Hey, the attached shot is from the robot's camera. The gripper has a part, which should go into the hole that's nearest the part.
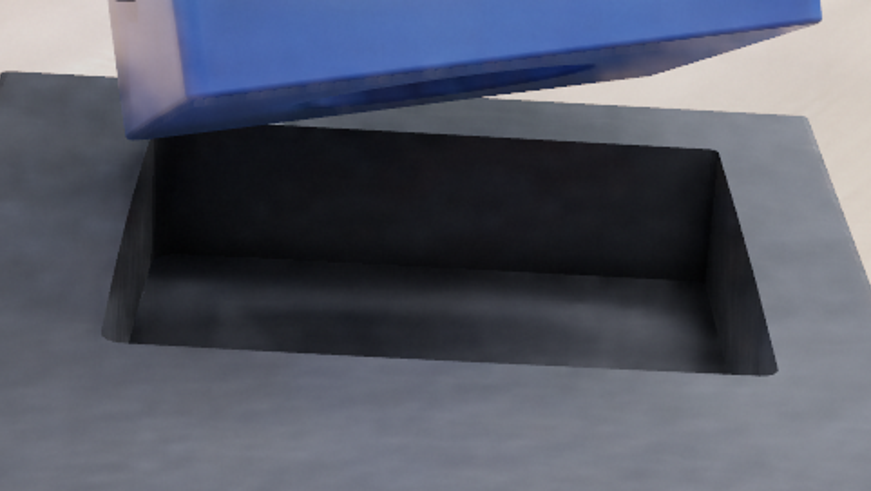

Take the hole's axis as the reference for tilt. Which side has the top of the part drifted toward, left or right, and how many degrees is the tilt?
Left, 11°
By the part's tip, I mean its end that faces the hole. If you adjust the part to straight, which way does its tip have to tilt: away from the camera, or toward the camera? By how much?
Away from the camera, 21 degrees
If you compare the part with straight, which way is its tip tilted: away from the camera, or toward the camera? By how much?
Toward the camera, 21 degrees
